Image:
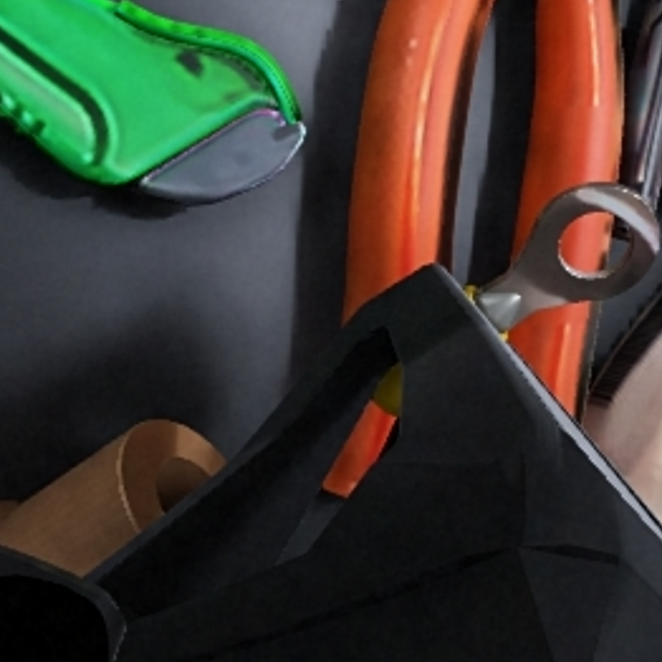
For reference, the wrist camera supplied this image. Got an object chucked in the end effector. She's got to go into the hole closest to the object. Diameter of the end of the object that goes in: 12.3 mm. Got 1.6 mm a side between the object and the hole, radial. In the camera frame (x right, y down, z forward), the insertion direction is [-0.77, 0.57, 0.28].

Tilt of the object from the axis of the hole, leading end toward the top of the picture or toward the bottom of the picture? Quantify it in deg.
up, 1 degree

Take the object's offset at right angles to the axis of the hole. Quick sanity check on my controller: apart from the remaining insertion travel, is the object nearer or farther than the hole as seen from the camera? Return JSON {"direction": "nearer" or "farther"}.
{"direction": "farther"}

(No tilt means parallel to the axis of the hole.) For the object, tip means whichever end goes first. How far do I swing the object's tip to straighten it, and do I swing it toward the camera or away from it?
5°, toward the camera

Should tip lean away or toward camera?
toward

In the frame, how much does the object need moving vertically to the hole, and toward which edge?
0.9 mm, toward the bottom edge

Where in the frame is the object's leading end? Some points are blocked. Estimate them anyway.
[380, 380]

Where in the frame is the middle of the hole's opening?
[194, 503]

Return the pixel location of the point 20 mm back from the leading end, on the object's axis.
[494, 308]

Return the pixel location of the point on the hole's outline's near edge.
[167, 519]

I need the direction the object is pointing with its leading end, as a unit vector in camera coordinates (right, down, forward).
[-0.75, 0.55, 0.37]

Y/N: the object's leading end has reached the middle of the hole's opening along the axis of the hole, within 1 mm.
no

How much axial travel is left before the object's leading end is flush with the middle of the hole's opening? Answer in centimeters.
3.17 cm

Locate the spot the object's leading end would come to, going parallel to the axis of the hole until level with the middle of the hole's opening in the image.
[222, 479]
